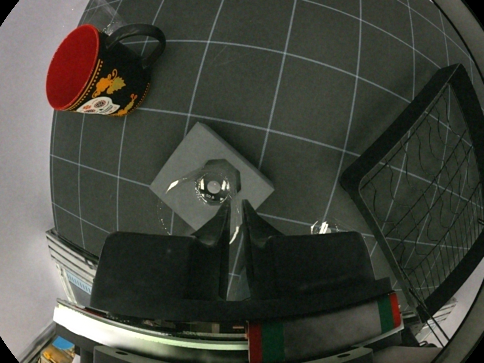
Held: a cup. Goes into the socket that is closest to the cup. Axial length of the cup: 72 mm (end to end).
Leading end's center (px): (215, 185)
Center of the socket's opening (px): (217, 182)
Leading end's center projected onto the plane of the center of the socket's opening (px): (216, 183)
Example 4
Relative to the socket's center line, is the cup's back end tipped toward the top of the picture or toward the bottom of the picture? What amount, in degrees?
8° down
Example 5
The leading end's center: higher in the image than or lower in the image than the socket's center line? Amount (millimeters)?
1 mm lower
